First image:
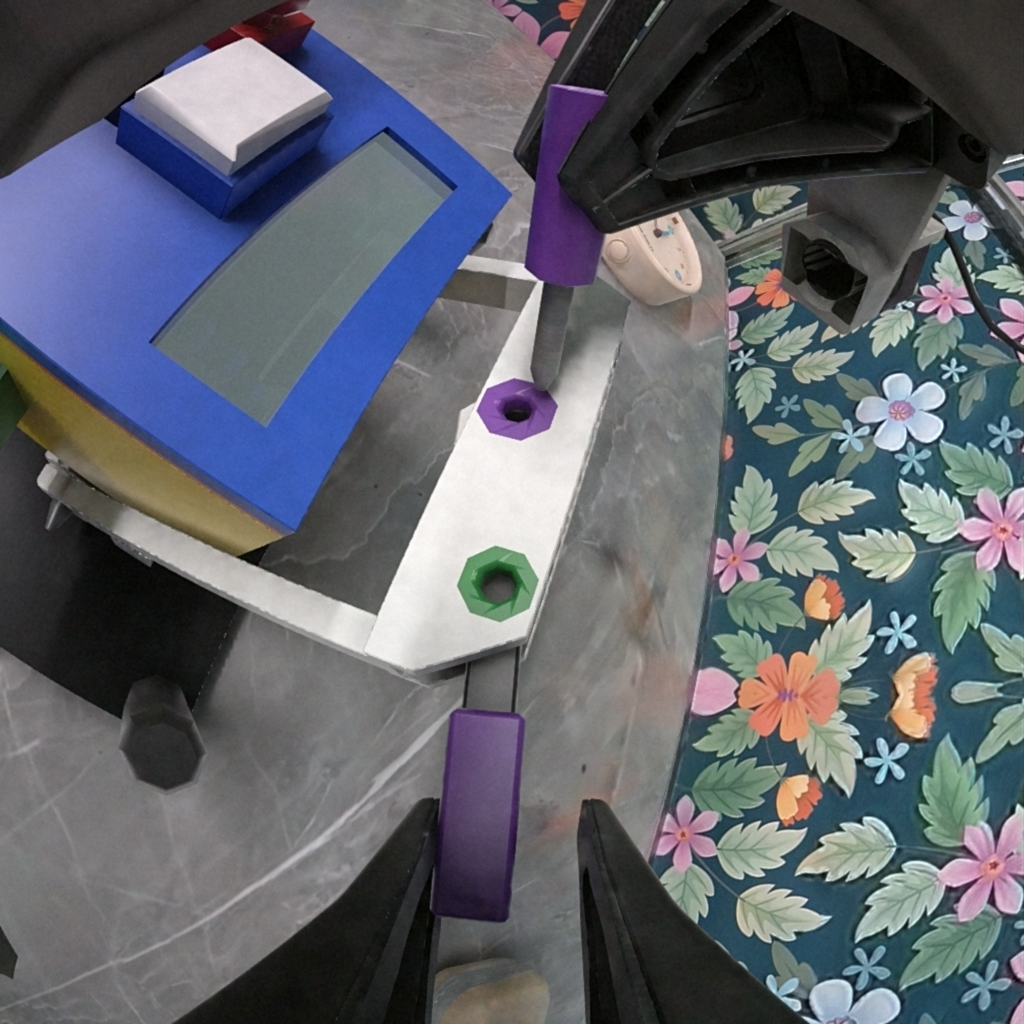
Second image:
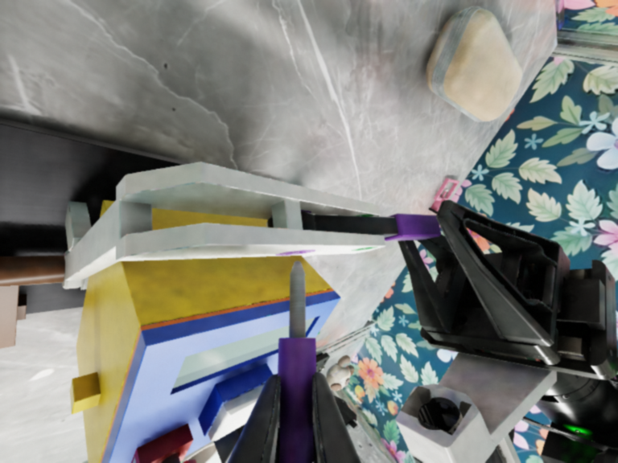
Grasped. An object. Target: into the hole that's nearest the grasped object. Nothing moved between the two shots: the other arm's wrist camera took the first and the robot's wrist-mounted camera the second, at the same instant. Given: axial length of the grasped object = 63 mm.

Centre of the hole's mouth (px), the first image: [517, 407]
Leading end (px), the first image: [540, 388]
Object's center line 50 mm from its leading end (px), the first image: [580, 161]
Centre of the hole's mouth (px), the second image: [295, 252]
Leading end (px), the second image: [297, 261]
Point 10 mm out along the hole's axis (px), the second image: [298, 276]
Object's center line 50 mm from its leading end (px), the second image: [297, 408]
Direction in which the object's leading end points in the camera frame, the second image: [-0.01, -0.93, 0.36]
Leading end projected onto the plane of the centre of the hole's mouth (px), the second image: [296, 251]
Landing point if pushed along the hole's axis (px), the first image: [540, 400]
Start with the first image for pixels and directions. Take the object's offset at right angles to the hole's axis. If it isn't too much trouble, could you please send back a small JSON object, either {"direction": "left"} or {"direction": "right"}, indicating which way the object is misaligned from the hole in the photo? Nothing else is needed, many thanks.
{"direction": "right"}
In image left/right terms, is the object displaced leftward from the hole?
No
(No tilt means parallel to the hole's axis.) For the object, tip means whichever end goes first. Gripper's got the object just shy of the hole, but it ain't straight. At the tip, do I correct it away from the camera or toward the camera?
Away
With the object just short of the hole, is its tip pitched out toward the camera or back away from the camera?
Out toward the camera
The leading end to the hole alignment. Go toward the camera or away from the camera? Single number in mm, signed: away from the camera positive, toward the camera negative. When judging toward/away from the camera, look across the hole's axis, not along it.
-2.4
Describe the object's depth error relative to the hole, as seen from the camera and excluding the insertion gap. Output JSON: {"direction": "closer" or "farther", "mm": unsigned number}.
{"direction": "farther", "mm": 2.4}
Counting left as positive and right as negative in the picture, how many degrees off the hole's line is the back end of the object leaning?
-6°
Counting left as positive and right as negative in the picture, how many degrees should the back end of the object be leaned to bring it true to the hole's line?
6°
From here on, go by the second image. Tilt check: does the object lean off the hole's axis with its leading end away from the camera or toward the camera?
Away
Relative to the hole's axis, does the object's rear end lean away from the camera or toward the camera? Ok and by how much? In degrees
Toward, 11°
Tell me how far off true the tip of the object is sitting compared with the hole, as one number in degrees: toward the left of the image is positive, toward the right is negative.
-7°
